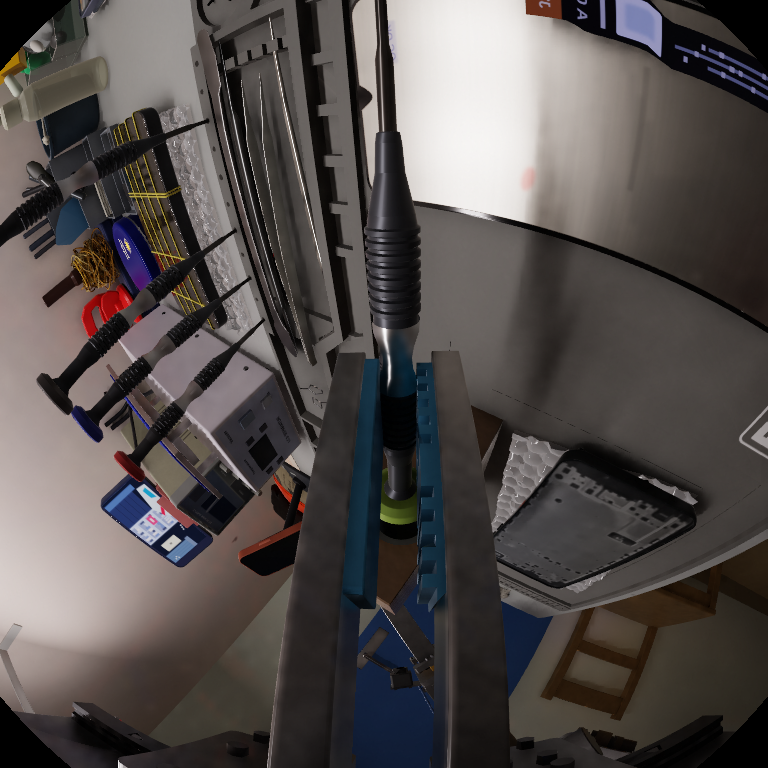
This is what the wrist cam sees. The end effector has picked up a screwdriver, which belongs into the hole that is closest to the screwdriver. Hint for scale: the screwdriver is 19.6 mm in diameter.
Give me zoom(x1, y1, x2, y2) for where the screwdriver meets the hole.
zoom(110, 220, 500, 610)
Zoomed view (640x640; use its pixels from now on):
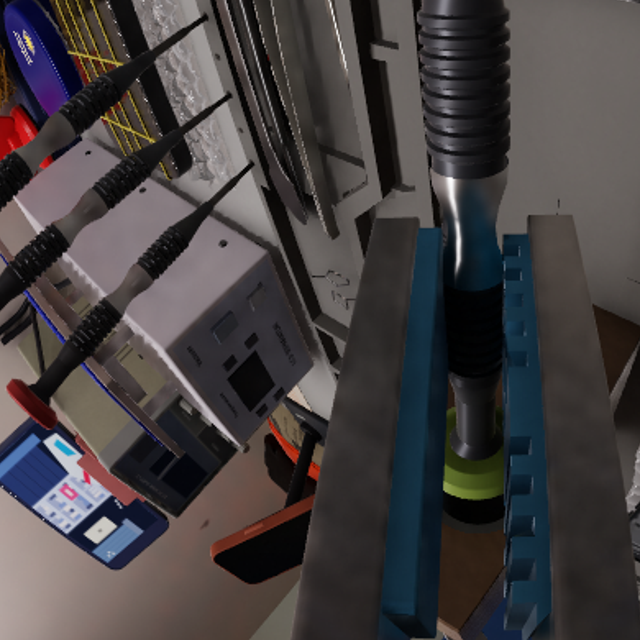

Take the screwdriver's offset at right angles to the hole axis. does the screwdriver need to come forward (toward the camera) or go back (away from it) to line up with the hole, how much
back, 3.6 mm

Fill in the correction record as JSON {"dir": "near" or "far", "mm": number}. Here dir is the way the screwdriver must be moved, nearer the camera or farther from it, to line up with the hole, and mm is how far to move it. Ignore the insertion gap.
{"dir": "far", "mm": 3.6}

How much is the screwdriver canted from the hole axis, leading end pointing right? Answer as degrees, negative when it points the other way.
-1

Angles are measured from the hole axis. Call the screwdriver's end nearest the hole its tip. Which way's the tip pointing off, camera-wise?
Toward the camera.

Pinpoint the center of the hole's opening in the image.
(478, 481)

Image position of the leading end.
(476, 456)

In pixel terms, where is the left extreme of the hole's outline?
(432, 483)

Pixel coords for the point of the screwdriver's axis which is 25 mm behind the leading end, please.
(474, 364)

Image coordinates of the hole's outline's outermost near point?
(481, 524)

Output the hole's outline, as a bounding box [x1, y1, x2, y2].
[432, 440, 524, 524]

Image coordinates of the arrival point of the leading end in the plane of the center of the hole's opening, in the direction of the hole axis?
(479, 495)
